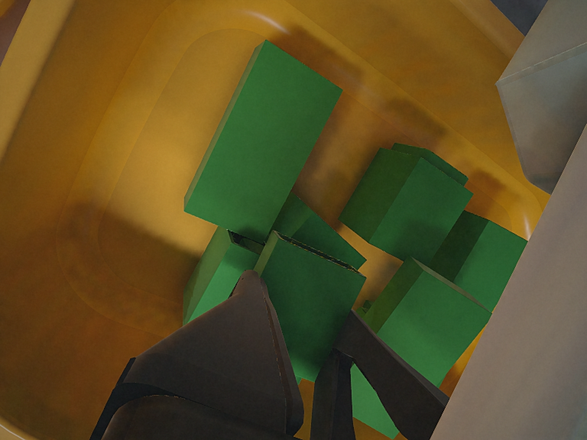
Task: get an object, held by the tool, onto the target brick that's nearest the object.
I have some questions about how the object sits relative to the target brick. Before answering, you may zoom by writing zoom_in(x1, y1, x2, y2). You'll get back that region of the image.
zoom_in(120, 90, 470, 440)
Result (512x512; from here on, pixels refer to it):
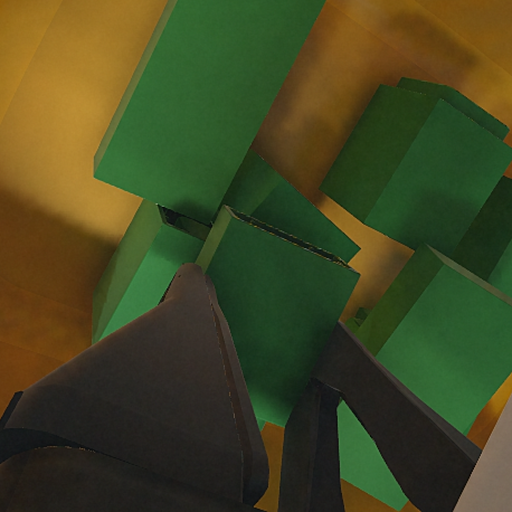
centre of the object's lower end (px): (247, 301)
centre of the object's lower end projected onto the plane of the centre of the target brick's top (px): (238, 284)

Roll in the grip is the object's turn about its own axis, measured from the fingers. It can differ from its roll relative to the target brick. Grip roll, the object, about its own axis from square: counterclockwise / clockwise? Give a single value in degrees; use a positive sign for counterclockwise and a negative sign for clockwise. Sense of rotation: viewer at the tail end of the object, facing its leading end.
1.2
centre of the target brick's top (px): (183, 310)
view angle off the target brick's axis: 31.5°

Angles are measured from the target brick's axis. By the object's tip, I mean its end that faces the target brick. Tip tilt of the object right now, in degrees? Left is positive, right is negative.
-1.7°

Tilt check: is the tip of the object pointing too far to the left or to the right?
right
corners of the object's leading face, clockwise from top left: (222, 203), (337, 256), (270, 392), (153, 348)

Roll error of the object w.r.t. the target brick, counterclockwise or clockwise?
counterclockwise

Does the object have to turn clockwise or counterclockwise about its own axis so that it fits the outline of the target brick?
clockwise

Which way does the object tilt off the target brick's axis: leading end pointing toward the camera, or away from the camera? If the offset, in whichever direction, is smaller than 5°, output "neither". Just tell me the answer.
away
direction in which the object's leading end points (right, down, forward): [-0.18, -0.14, 0.97]

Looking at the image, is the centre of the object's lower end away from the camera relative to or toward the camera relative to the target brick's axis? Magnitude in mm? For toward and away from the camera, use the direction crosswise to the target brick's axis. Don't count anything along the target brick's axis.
toward, 1 mm
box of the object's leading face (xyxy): [153, 203, 337, 392]
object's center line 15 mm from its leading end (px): (259, 325)
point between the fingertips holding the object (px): (250, 315)

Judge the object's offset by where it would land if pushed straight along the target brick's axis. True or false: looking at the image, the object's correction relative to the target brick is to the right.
False

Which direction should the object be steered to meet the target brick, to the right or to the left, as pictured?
It should be steered to the left.
